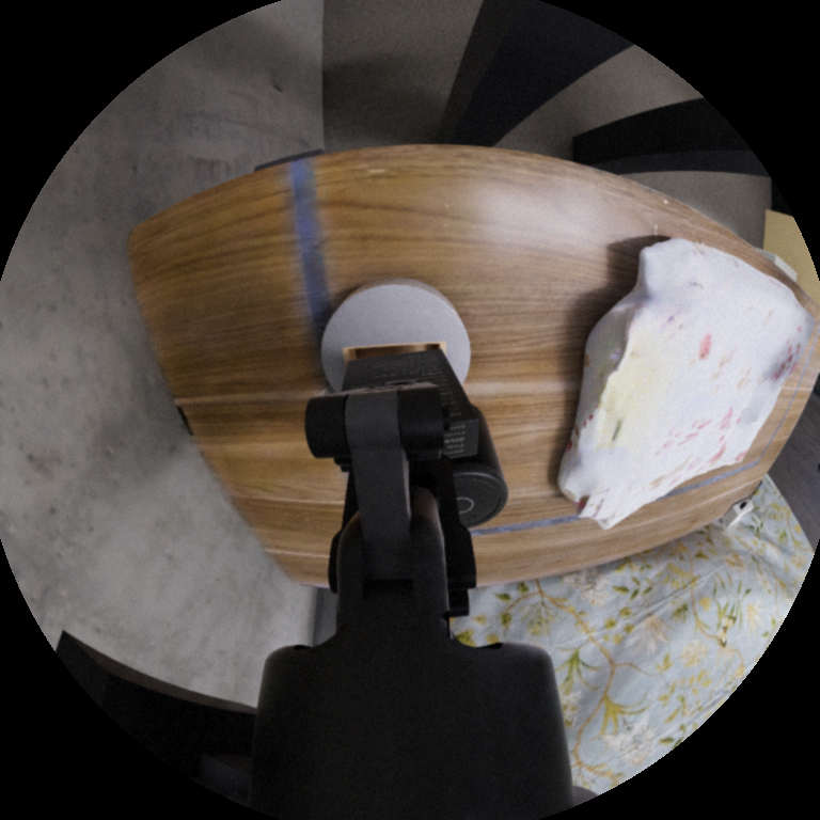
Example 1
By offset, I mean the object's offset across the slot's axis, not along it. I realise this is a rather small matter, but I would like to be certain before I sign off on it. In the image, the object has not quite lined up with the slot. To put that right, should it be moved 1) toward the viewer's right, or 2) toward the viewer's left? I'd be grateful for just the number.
2
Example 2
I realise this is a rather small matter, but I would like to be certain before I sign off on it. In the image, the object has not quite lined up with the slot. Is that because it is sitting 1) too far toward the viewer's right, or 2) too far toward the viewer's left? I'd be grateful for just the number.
1
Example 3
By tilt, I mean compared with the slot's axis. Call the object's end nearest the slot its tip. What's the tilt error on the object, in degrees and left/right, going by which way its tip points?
5° left
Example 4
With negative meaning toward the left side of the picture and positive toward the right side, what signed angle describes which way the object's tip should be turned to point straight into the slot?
+5°
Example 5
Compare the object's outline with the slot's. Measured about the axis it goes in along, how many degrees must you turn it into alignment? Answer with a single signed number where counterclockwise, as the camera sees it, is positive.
-2 degrees
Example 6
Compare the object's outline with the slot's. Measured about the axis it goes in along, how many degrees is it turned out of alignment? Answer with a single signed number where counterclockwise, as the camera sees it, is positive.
+2 degrees
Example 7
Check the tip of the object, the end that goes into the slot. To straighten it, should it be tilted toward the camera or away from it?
Toward the camera
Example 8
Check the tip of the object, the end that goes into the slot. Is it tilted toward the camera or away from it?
Away from it
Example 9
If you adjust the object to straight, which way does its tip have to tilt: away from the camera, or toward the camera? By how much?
Toward the camera, 3 degrees
